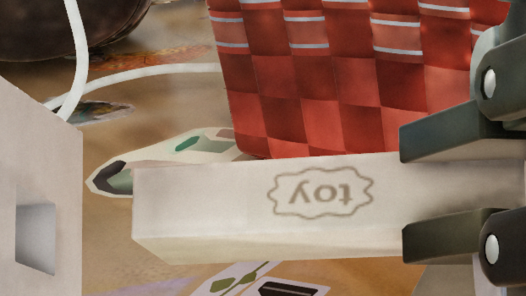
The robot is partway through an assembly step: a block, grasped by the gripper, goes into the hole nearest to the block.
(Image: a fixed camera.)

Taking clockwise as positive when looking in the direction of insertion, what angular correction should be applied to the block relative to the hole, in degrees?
-5.1°

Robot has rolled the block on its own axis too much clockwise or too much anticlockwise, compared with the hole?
clockwise

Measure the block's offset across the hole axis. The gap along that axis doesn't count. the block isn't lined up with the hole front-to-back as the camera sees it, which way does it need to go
forward, toward the camera

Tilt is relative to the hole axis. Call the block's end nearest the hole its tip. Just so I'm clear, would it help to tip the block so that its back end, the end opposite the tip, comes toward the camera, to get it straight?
No

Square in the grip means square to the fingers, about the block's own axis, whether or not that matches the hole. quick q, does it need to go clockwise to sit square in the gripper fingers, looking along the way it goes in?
no

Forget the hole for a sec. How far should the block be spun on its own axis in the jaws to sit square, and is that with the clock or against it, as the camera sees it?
8.6 degrees against the clock

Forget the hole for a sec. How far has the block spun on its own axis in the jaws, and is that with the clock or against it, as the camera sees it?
8.6 degrees with the clock

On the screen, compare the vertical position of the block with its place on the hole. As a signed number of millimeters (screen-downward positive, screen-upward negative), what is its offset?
-1.9 mm

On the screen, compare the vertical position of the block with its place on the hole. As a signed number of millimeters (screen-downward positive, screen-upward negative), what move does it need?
+1.9 mm
